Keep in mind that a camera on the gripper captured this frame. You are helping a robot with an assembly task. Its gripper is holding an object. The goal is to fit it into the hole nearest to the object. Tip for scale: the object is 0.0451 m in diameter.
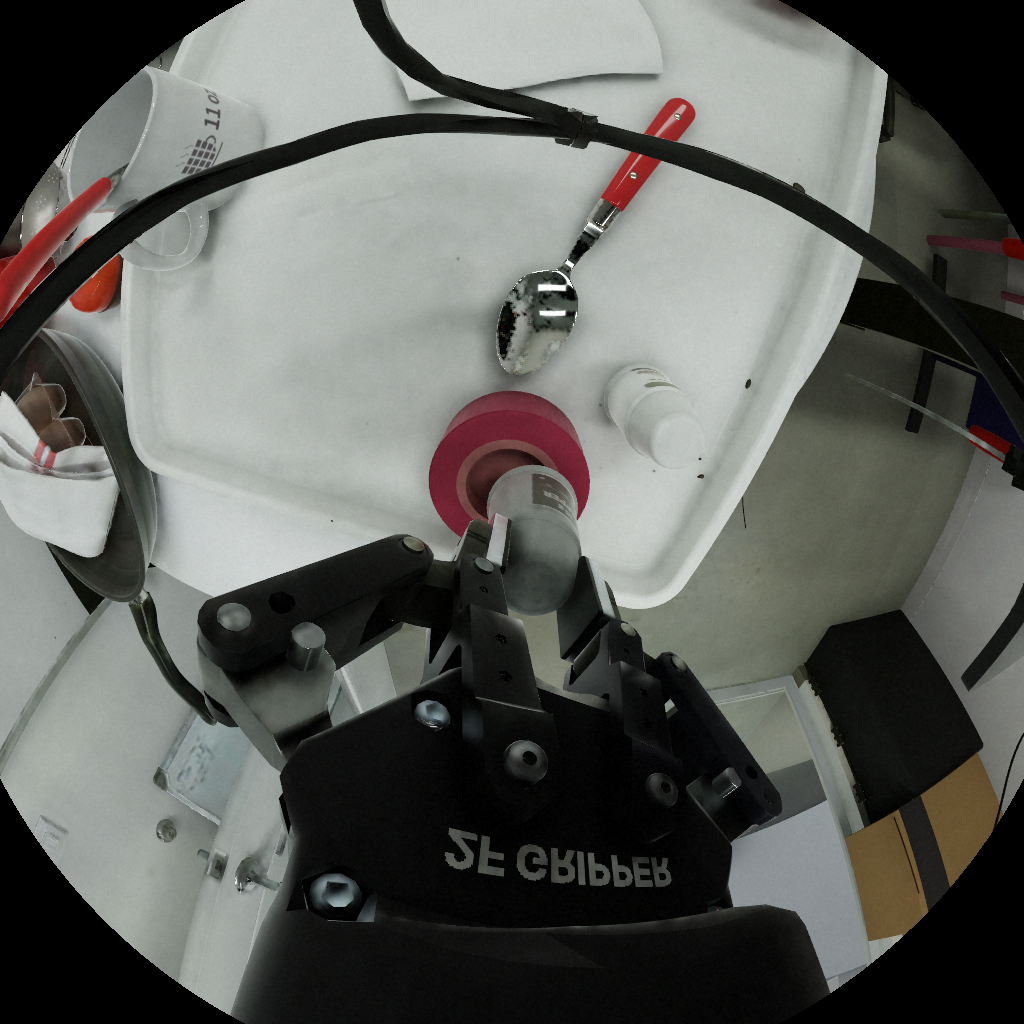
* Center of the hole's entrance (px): (508, 488)
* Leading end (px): (532, 507)
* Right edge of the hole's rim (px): (552, 489)
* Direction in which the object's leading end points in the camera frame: [0.04, -0.38, 0.93]
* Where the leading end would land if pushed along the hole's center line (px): (531, 491)
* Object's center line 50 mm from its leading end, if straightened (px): (533, 574)
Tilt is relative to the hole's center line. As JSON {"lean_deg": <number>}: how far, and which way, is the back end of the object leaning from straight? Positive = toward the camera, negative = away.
{"lean_deg": 10}
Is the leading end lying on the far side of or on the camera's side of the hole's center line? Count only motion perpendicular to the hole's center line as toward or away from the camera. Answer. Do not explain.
Far side
